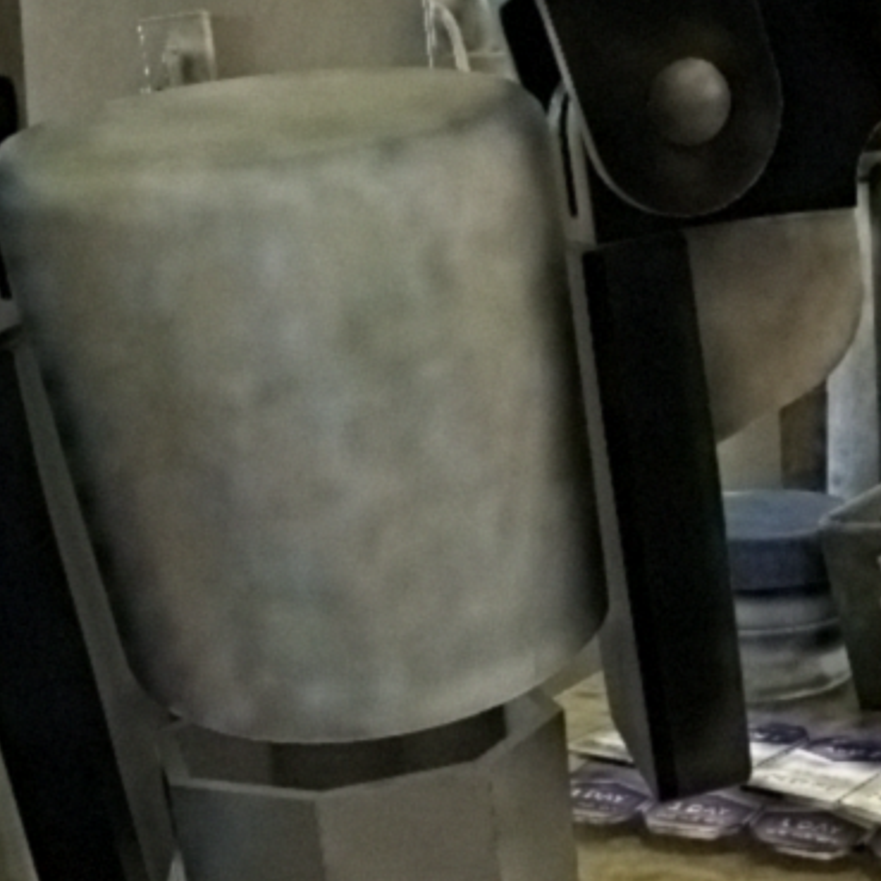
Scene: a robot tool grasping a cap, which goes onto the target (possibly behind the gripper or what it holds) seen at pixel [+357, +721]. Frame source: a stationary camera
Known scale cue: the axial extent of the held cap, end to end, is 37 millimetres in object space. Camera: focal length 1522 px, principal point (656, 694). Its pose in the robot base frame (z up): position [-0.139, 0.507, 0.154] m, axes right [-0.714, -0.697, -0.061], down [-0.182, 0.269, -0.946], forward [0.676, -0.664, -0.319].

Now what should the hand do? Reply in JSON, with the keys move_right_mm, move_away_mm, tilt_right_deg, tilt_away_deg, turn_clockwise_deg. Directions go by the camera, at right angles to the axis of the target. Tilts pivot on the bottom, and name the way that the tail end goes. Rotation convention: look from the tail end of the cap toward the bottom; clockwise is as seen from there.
{"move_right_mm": -2.3, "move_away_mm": -3.1, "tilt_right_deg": 4, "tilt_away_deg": 12, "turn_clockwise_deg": 0}

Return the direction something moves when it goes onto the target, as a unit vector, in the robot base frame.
[0.00, 0.00, -1.00]

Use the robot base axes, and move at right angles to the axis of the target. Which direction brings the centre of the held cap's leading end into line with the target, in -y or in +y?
+y

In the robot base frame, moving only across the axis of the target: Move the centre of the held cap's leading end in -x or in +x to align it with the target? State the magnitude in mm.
-x, 1 mm

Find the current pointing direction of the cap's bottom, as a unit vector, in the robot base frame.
[0.14, -0.17, -0.97]
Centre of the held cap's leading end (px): (378, 627)
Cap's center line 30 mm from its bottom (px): (297, 217)
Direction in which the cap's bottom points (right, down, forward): [0.08, 0.85, 0.52]
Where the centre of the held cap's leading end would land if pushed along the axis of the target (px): (387, 704)
